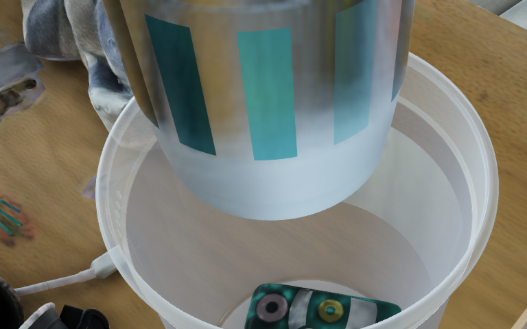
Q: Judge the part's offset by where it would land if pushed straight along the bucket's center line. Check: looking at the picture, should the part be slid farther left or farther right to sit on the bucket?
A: Farther right
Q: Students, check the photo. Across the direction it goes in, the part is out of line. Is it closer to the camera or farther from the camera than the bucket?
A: Farther
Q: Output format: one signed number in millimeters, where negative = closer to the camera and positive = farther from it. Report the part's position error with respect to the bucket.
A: 10.7
